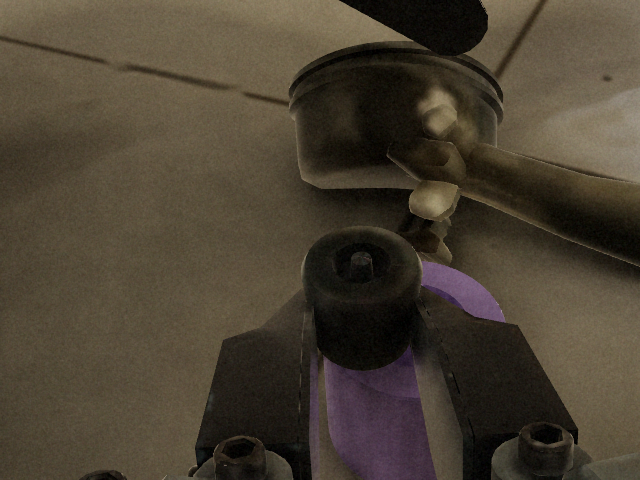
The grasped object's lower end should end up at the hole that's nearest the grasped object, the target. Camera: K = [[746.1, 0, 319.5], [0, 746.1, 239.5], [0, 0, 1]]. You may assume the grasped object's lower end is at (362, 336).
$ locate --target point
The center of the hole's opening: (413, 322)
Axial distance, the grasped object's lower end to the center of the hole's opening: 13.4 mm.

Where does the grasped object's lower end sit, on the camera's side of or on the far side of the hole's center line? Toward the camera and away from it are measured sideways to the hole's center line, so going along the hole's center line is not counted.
Camera's side
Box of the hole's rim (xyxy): [357, 283, 469, 367]
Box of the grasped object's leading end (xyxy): [314, 301, 411, 375]
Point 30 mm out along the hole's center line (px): (419, 213)
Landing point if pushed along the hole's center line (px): (363, 381)
